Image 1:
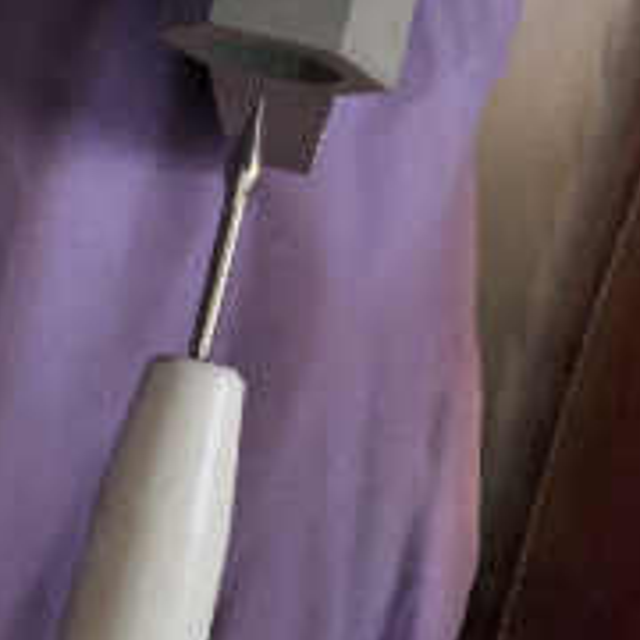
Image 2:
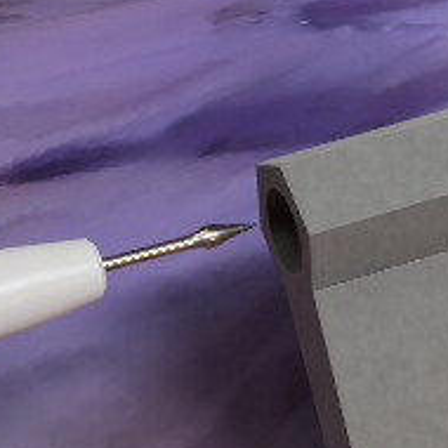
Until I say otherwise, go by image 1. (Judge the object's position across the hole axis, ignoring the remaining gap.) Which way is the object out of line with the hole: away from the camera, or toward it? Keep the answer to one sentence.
It is out of line toward the camera.
